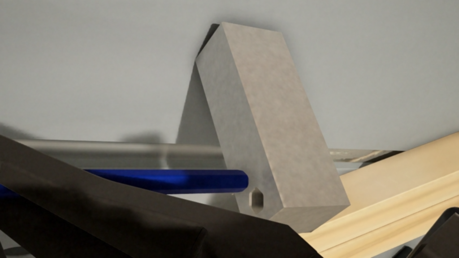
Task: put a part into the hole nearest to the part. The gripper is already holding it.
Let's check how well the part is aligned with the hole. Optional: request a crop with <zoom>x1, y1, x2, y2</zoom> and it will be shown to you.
<zoom>160, 100, 300, 240</zoom>
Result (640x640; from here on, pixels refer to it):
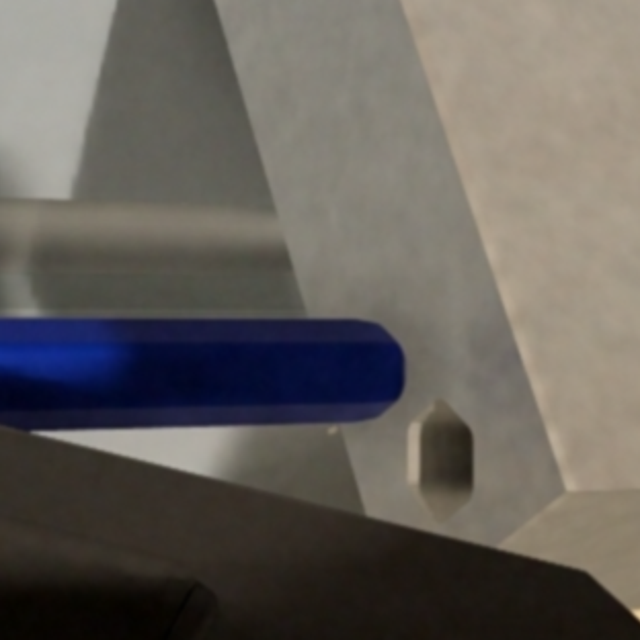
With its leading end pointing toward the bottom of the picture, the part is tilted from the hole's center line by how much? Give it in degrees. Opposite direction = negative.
0
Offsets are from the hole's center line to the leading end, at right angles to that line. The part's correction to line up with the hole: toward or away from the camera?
Away
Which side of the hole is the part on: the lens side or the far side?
the lens side
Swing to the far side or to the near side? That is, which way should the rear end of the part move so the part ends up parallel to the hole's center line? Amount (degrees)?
2° to the far side
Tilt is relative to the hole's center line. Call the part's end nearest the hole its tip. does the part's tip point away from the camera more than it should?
yes
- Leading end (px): [390, 370]
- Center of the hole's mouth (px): [439, 461]
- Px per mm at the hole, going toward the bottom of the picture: 15.3
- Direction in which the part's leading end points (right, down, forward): [0.82, 0.05, 0.57]
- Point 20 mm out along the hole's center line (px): [176, 468]
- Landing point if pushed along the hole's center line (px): [453, 369]
